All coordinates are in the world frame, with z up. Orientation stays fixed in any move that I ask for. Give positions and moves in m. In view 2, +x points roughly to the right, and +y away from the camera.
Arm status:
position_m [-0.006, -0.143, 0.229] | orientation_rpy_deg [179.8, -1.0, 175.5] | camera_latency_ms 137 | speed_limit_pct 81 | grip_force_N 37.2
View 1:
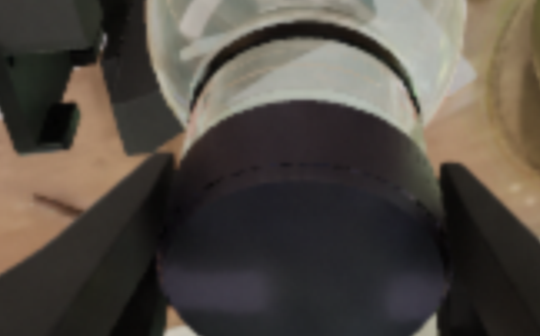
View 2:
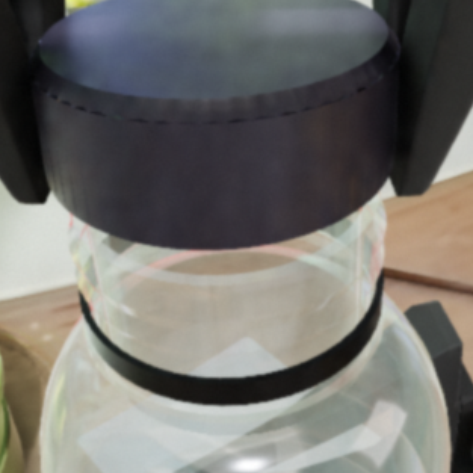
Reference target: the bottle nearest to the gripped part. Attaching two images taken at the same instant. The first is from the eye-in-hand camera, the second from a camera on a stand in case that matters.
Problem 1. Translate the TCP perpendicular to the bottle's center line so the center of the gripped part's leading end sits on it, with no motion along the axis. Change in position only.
[0.000, 0.002, 0.000]

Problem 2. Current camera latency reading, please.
137 ms
